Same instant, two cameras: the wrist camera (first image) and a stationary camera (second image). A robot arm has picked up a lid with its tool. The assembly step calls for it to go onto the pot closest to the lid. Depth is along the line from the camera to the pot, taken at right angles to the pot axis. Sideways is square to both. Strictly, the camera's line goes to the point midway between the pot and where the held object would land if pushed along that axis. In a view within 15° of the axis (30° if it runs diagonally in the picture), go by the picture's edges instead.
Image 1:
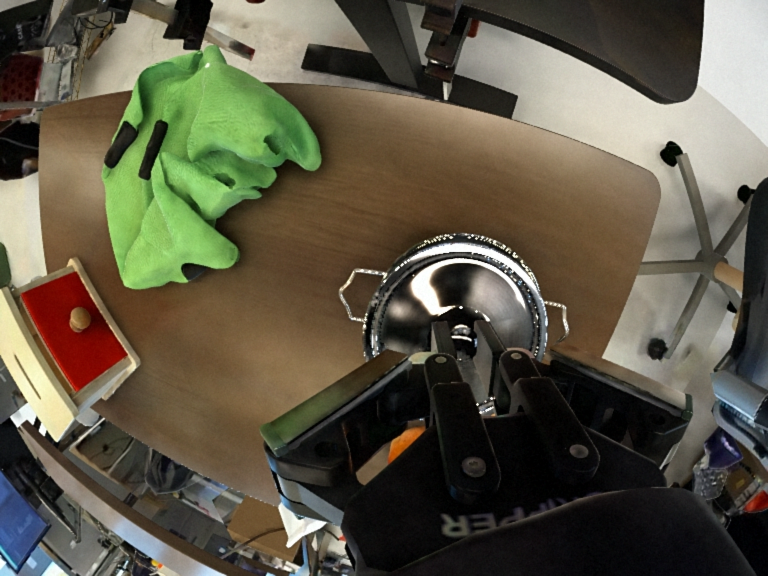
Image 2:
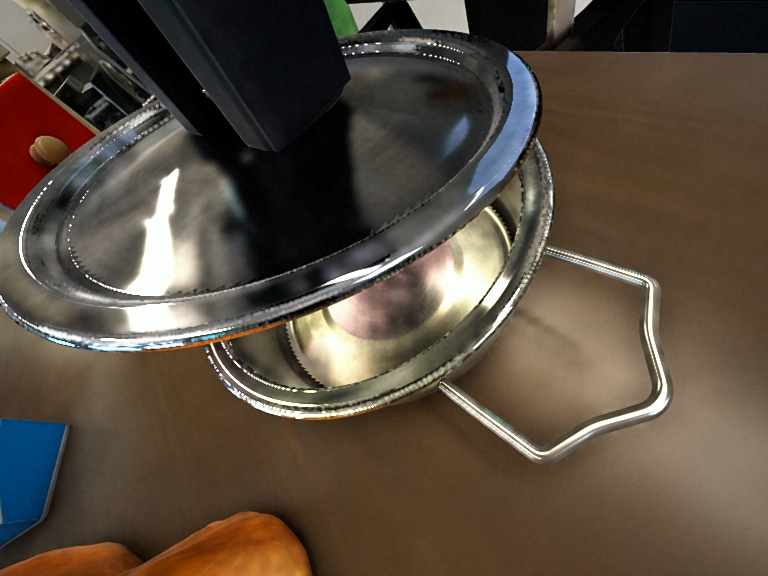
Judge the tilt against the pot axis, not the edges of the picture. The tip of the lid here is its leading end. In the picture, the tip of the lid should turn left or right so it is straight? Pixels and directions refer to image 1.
right
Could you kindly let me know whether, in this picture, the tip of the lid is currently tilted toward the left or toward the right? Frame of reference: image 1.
The tip is tilted toward the left.
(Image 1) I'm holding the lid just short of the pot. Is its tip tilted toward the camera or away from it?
Away from the camera.
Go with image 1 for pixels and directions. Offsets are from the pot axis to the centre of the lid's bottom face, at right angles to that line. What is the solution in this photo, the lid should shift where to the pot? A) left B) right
B
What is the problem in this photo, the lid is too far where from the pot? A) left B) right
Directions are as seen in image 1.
A
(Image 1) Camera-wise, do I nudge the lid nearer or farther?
farther
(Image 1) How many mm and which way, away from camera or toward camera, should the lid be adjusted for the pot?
0.6 mm away from the camera.
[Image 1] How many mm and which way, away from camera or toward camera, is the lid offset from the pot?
0.6 mm toward the camera.
